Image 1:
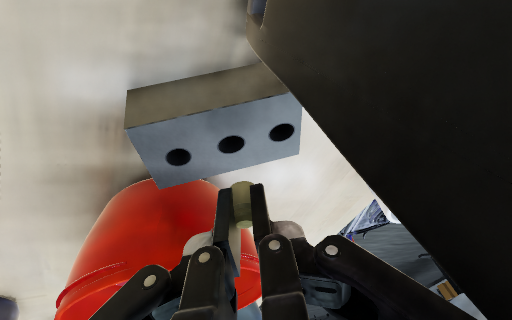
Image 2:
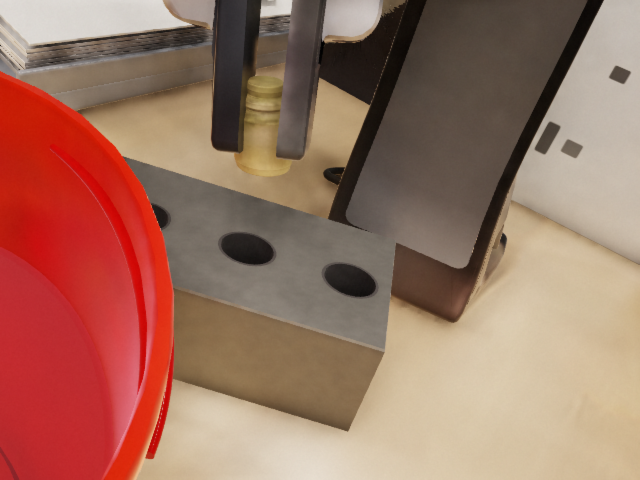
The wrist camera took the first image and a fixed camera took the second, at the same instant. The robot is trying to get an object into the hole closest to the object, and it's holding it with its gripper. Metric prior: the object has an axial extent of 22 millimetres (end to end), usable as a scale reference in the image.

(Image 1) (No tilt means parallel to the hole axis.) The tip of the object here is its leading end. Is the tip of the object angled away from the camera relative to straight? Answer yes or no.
yes
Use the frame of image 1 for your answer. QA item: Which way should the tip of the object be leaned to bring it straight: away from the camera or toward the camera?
The tip should be leaned 3° toward the camera.
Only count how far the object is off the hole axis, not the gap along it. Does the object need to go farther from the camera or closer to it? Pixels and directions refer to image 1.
Closer to the camera, by 3.1 mm.
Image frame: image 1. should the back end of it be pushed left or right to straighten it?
right
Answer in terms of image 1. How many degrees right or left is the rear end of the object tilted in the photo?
10° left.
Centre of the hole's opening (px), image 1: x=231, y=144
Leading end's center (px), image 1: x=242, y=187
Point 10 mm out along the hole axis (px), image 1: x=235, y=157
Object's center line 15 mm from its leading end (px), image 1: x=244, y=212
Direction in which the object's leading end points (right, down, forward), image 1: [-0.08, -0.72, 0.69]
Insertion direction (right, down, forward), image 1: [-0.26, -0.71, 0.65]
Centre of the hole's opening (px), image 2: x=247, y=248
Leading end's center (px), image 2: x=263, y=166
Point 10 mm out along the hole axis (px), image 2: x=253, y=220
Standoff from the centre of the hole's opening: 2.91 cm
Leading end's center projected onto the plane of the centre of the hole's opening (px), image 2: x=243, y=254
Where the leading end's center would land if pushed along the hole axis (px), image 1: x=231, y=148
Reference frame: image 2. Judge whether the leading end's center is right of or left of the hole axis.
Left
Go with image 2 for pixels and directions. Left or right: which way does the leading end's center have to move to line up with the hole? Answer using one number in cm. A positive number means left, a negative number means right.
-0.08
